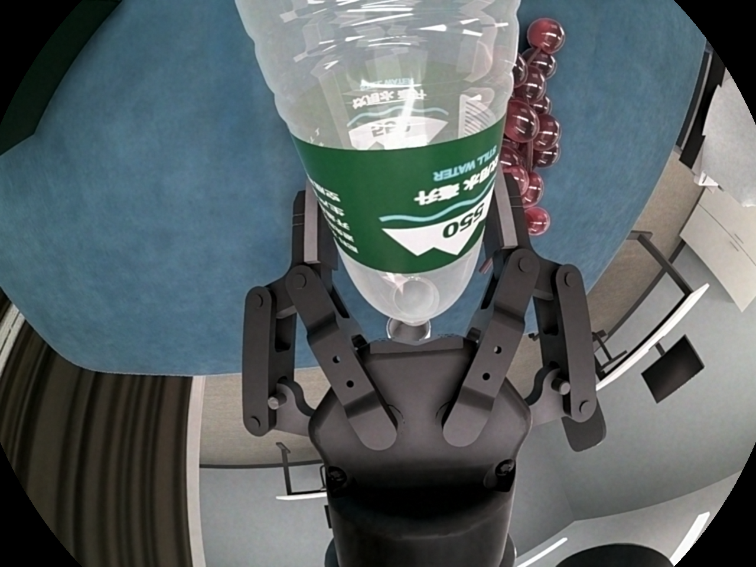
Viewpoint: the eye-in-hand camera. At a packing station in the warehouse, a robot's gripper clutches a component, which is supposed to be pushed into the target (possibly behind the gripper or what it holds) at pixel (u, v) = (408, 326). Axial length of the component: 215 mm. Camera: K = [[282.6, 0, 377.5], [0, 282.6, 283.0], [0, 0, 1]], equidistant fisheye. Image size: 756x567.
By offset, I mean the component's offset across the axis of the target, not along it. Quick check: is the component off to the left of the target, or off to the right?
It's off to the right.
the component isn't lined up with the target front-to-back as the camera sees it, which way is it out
back, away from the camera
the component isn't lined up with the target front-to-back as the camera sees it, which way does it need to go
forward, toward the camera
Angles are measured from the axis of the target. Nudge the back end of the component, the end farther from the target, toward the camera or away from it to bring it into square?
Away from it
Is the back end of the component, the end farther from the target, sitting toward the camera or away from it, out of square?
Toward the camera
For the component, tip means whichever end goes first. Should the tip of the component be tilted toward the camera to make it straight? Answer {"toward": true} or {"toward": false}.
{"toward": true}
